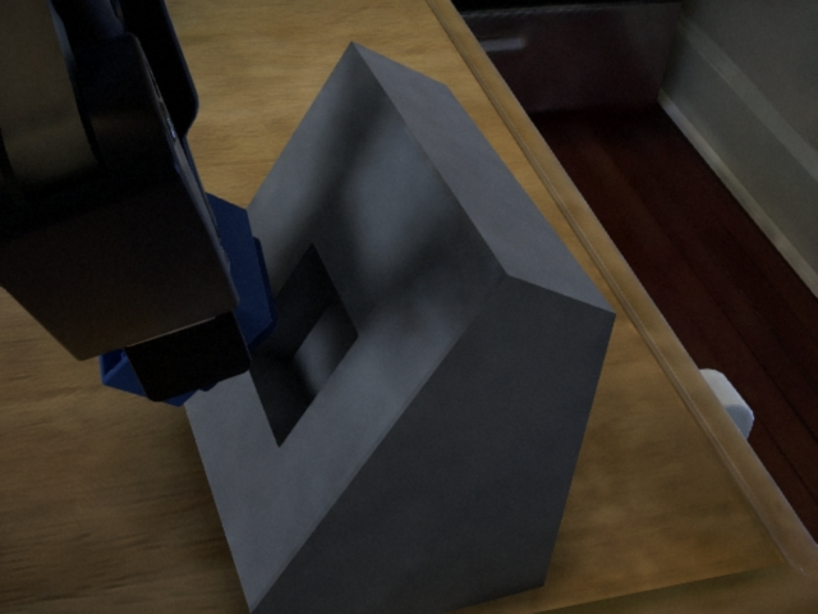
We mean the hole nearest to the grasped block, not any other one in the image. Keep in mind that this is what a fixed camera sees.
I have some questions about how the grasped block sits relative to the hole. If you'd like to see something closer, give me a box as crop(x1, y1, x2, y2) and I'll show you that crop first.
crop(90, 154, 550, 614)
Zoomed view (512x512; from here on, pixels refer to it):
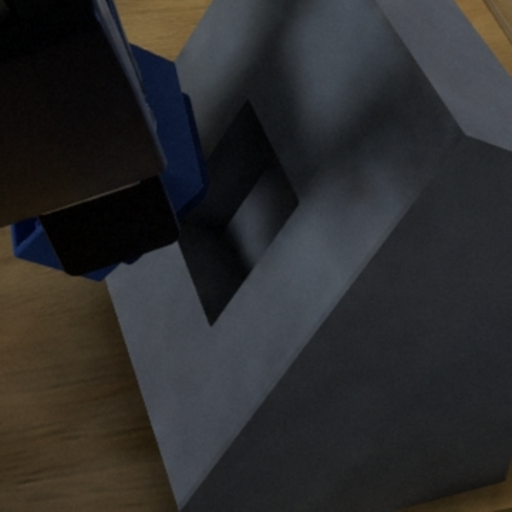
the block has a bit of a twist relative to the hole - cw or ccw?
cw
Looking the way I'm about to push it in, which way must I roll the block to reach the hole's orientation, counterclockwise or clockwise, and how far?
Counterclockwise, 11°.
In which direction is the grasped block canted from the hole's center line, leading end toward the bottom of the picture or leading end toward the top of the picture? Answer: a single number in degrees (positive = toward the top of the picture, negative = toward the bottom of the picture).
-4
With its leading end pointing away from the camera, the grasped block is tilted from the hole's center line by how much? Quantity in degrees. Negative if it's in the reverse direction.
5
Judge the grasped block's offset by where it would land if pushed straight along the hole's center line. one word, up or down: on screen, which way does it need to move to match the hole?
down
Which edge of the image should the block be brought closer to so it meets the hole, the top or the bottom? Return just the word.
bottom
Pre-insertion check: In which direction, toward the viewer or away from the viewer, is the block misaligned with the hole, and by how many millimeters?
Away from the viewer, 4.4 mm
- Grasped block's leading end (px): (158, 178)
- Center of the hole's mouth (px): (229, 210)
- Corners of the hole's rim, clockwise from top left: (248, 97), (300, 202), (210, 328), (168, 218)
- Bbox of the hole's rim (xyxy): [168, 97, 300, 328]
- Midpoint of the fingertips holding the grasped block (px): (105, 176)
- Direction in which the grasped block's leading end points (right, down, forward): [0.70, 0.29, 0.65]
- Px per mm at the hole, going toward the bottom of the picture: 5.1
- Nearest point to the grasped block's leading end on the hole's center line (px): (165, 193)
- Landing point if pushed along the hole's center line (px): (221, 196)
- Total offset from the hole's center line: 5.0 mm
